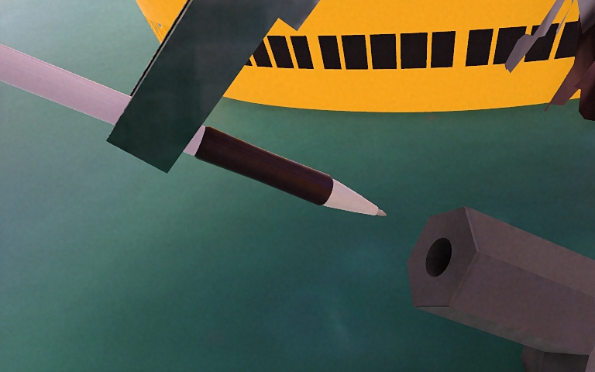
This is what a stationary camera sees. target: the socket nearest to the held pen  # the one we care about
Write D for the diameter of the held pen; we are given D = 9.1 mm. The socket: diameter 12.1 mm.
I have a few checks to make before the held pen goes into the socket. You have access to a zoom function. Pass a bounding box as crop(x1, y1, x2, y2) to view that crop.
crop(240, 100, 480, 340)
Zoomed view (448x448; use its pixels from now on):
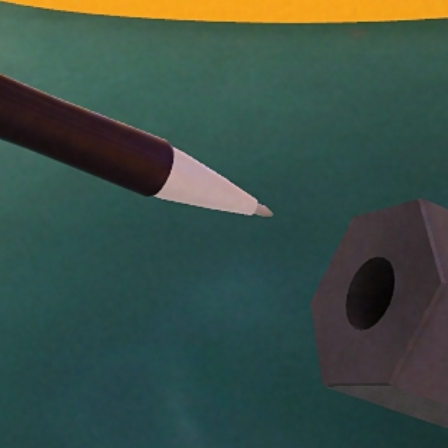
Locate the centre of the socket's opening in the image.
(369, 293)
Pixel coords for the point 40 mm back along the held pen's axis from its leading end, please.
(40, 123)
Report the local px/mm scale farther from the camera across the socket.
3.6
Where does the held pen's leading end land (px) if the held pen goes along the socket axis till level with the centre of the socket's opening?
(367, 252)
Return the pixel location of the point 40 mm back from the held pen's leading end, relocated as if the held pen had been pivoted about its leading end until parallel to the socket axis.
(40, 123)
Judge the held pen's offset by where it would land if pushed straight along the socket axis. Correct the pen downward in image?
Yes
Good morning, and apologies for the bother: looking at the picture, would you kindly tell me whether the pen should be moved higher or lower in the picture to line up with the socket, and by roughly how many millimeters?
Lower, by 6.0 mm
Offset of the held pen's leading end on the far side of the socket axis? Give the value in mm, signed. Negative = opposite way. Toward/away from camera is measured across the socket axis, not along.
4.8
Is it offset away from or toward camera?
Away
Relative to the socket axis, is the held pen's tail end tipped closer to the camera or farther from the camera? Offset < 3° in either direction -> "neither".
neither
